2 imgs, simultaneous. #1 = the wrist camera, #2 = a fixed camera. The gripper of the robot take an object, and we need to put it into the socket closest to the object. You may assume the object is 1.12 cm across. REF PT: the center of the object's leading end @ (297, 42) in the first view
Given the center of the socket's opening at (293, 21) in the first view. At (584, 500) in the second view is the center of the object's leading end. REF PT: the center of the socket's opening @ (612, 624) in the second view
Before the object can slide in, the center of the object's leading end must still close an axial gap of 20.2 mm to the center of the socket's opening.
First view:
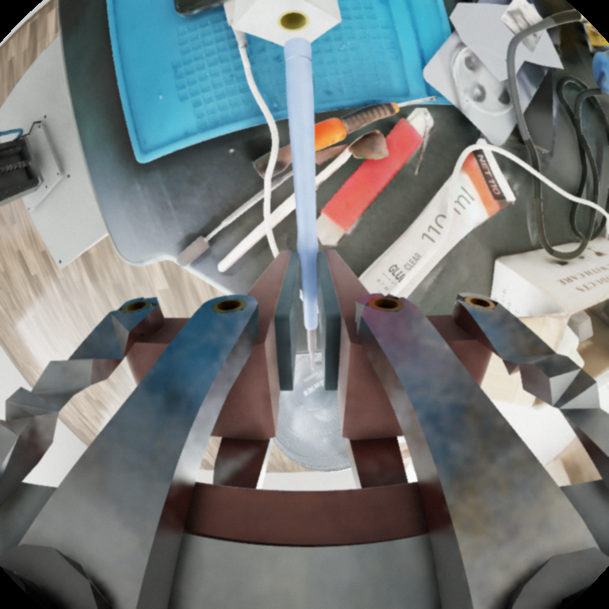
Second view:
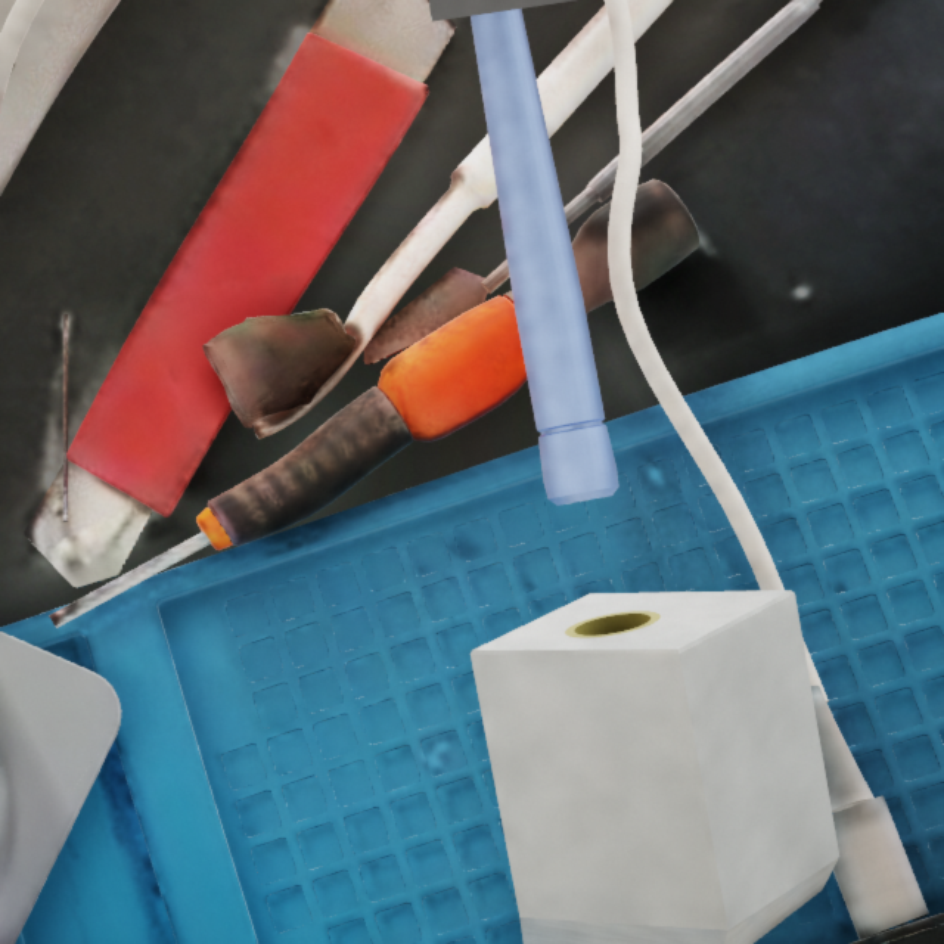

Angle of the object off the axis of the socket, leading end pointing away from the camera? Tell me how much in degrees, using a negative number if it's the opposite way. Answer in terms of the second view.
-11

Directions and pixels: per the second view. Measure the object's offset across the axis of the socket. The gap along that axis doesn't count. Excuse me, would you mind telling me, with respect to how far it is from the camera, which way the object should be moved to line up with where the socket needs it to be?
Farther from the camera

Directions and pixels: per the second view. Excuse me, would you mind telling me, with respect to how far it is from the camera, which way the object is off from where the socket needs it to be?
Too near the camera

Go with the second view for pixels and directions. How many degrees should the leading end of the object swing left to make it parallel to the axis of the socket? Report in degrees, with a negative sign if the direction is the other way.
0
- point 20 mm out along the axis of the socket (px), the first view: (295, 47)
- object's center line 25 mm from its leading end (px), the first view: (299, 90)
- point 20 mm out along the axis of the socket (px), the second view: (589, 496)
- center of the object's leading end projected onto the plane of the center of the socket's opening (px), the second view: (608, 630)
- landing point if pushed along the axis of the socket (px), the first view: (295, 16)

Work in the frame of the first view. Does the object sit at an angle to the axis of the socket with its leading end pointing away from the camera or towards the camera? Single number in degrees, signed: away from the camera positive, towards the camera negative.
-11

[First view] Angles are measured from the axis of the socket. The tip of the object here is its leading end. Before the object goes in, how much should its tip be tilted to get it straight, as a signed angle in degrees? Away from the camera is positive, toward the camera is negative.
+11°
